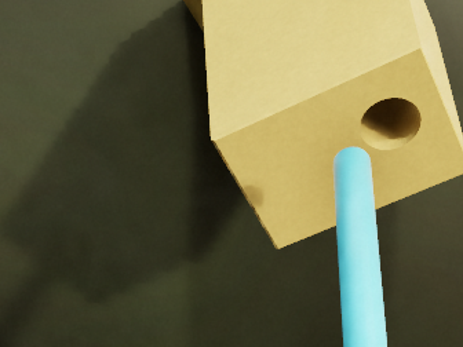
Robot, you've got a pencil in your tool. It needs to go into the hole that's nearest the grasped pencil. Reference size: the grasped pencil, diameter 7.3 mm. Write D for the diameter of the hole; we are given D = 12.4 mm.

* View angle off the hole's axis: 37°
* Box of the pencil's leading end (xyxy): [332, 144, 370, 175]
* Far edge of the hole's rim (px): (394, 148)
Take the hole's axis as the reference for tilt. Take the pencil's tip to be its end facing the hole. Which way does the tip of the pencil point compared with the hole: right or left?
Right
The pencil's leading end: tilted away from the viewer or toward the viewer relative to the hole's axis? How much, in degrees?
Away, 1°
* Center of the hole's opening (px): (390, 124)
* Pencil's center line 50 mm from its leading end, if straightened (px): (382, 343)
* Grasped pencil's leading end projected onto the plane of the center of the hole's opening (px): (343, 114)
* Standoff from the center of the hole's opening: 14.6 mm
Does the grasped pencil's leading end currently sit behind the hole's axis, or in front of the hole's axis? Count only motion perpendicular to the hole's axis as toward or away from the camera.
In front
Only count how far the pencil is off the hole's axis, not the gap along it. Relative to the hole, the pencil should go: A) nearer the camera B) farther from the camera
B
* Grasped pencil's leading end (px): (351, 160)
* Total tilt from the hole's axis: 3°
